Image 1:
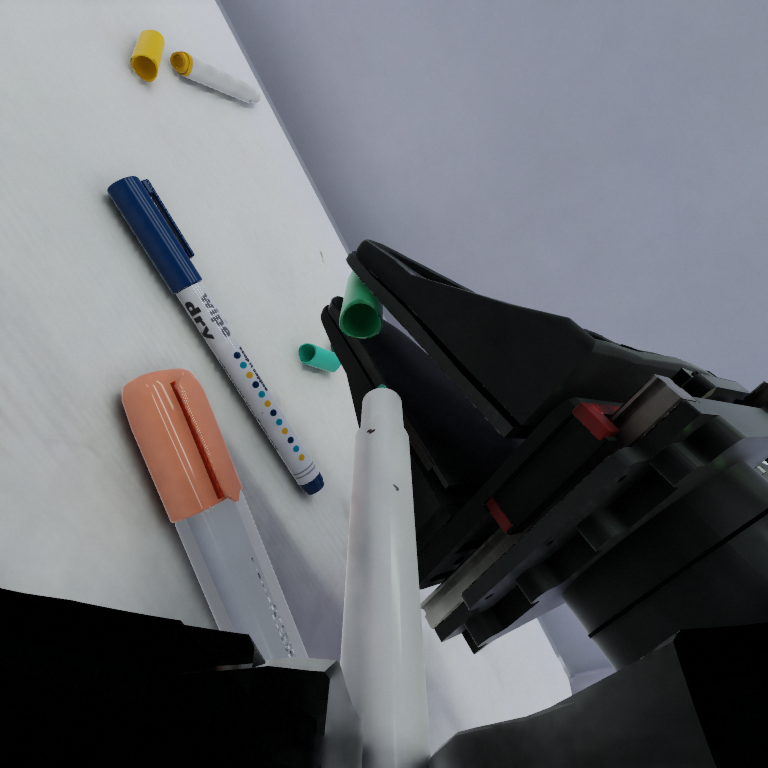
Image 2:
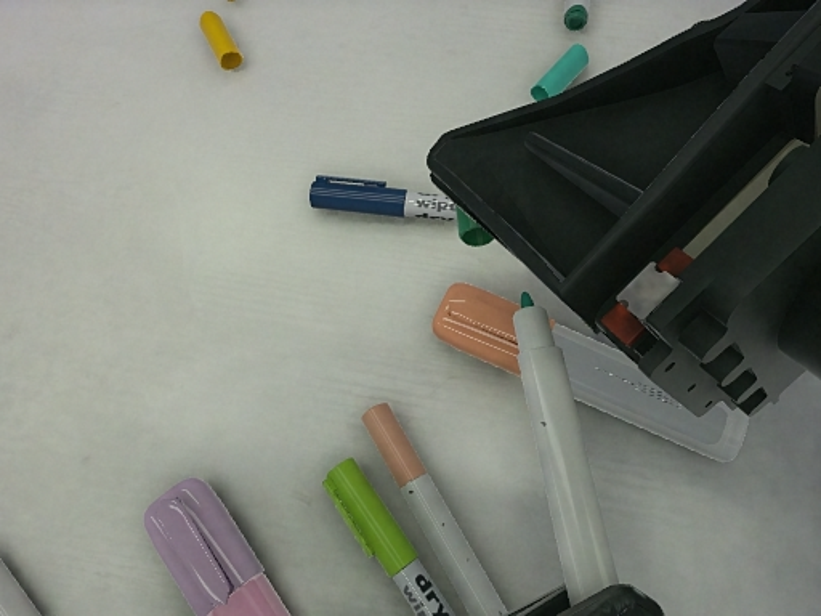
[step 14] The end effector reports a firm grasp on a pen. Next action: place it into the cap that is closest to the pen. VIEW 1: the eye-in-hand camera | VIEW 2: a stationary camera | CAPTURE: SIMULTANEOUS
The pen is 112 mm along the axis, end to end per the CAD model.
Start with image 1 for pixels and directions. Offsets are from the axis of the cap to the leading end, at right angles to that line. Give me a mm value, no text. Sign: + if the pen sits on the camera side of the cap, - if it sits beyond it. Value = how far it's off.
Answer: -8.5
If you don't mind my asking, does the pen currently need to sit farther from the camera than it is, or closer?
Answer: closer
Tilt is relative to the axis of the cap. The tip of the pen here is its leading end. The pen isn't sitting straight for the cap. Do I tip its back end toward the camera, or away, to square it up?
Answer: Toward
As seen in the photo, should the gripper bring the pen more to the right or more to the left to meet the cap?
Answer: It should bring it more to the left.
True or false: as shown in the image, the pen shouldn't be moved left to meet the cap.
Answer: False
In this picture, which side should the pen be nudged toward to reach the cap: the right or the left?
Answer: It should be nudged toward the left.
